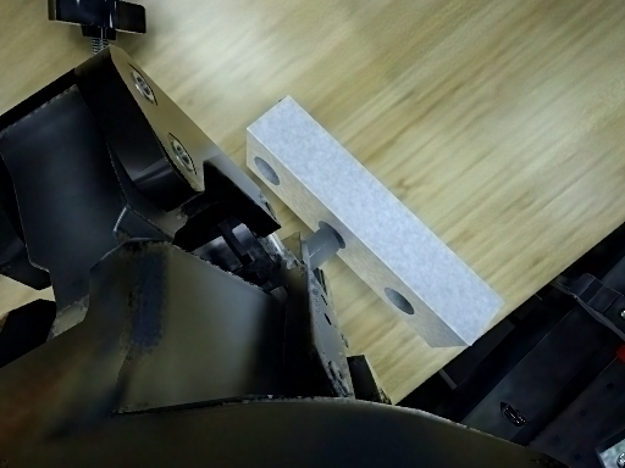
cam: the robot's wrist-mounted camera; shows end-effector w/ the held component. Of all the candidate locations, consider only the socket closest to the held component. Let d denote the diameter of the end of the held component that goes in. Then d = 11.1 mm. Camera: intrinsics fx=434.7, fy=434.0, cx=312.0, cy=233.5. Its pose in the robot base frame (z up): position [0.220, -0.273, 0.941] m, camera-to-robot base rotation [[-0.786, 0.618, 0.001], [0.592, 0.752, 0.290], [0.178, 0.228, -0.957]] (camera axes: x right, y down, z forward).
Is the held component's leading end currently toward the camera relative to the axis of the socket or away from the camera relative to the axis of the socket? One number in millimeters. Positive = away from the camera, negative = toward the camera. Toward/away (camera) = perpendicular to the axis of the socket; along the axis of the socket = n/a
-0.6
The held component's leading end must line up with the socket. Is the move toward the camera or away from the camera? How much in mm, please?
away, 0.6 mm
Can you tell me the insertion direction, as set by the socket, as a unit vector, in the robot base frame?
[-0.95, 0.00, -0.31]
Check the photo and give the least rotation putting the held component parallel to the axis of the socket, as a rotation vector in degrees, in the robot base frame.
[-2, 8, 7]
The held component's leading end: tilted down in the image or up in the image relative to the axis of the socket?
down
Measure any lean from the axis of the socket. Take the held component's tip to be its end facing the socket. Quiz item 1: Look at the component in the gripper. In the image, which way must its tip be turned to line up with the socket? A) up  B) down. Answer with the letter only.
A
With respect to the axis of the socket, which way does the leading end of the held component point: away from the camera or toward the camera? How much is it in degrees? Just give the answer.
away, 10°
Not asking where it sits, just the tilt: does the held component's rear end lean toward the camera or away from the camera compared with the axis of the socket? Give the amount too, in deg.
toward, 10°
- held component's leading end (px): [329, 239]
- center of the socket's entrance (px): [331, 234]
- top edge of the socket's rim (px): [318, 221]
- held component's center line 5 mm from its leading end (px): [320, 246]
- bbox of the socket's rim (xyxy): [318, 220, 345, 248]
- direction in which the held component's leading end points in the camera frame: [0.70, -0.55, 0.46]
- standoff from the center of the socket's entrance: 2.1 mm
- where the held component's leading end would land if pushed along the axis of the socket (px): [333, 235]
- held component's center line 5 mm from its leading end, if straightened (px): [320, 248]
